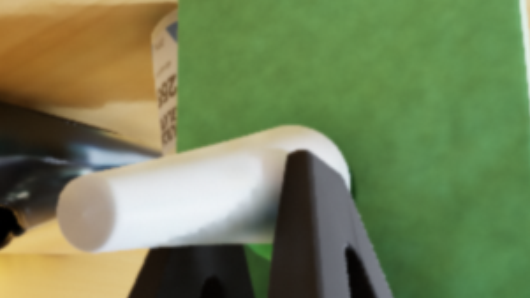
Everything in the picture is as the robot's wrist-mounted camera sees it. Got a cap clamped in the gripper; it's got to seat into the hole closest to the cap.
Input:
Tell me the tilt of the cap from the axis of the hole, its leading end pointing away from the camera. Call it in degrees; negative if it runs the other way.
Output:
4
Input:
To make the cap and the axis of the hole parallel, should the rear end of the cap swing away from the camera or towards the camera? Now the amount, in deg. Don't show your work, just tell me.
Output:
4° away
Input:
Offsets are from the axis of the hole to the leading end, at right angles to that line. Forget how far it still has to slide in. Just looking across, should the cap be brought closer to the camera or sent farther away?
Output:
farther away
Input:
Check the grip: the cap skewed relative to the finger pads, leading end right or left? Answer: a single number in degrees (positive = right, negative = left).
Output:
-1
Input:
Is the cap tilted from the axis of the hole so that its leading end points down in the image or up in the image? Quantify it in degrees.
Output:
11° up
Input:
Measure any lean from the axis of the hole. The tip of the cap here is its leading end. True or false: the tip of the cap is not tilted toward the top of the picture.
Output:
False
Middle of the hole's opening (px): (291, 198)
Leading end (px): (291, 184)
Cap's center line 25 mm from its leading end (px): (226, 193)
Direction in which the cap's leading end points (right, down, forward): [0.39, -0.02, 0.92]
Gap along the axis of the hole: 17.2 mm
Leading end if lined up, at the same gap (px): (253, 187)
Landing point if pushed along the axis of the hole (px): (326, 195)
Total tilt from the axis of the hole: 11°
